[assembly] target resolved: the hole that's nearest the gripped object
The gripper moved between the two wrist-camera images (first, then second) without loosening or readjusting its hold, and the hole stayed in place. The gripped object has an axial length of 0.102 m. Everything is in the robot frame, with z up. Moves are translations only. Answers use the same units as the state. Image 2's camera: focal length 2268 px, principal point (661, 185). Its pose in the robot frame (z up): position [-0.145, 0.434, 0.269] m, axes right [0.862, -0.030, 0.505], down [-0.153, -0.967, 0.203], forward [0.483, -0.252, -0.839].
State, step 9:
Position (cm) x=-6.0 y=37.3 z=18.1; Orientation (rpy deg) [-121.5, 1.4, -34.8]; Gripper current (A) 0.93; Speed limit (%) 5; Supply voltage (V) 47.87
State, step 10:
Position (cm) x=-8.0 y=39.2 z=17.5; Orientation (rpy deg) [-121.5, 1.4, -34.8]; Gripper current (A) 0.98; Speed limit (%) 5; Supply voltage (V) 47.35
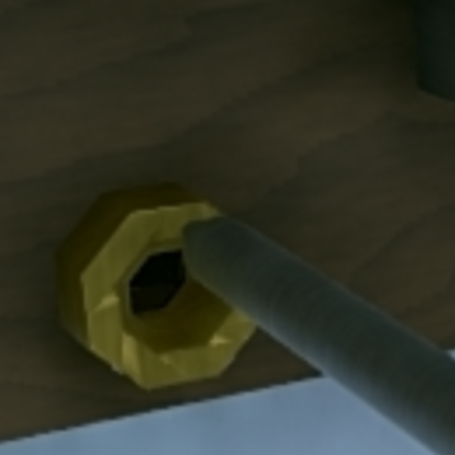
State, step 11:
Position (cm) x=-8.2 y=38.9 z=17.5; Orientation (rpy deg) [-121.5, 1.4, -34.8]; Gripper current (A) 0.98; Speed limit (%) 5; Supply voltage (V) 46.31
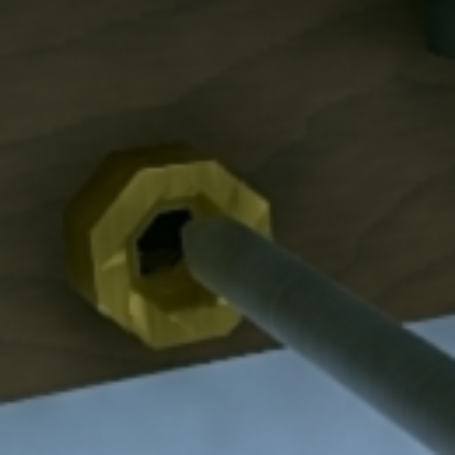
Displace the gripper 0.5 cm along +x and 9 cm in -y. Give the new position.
x=-7.7 y=29.9 z=17.5
